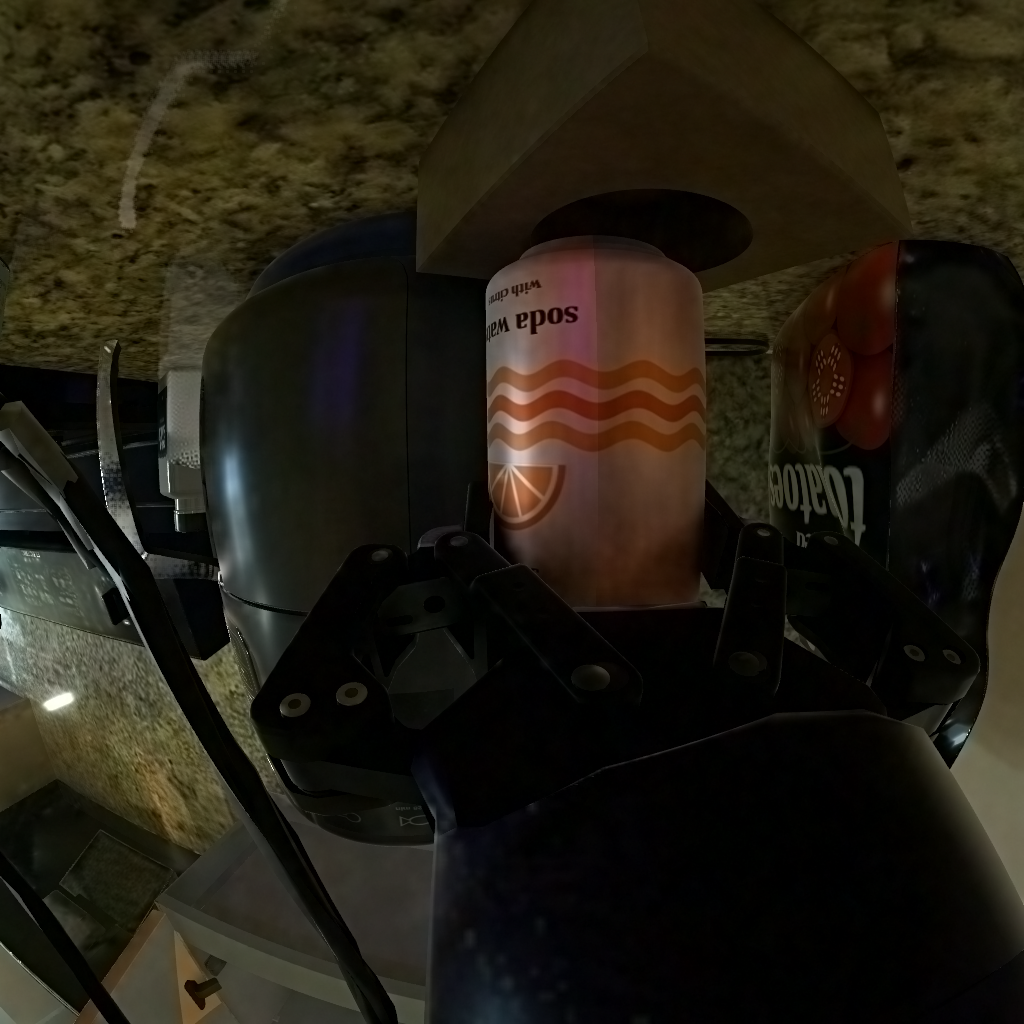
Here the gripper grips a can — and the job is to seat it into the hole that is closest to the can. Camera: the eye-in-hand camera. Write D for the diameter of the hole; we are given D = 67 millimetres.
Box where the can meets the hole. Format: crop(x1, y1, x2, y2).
crop(270, 50, 890, 670)
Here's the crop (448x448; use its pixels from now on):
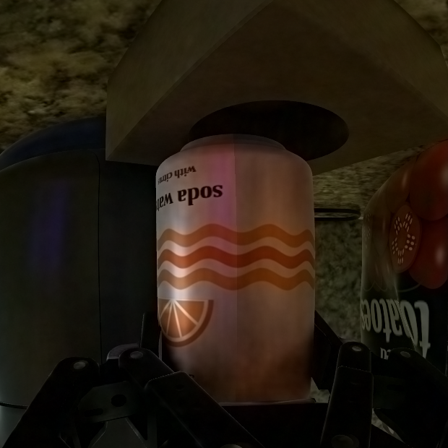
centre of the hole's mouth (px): (268, 139)
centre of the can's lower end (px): (233, 152)
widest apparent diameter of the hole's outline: 161 px
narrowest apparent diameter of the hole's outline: 65 px
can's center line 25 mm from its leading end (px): (235, 208)
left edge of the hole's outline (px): (189, 144)
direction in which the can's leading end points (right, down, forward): [-0.01, -0.99, -0.15]
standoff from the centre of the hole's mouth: 3.1 mm
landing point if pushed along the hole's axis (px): (232, 146)

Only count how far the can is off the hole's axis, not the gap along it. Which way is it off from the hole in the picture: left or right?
Left

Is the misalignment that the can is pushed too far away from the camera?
Yes

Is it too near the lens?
No

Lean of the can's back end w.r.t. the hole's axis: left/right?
left

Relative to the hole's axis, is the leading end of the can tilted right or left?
right

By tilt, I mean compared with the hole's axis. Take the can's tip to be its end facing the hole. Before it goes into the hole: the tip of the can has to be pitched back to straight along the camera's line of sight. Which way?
Away from the lens

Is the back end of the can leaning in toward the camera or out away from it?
away
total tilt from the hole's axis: 3 degrees
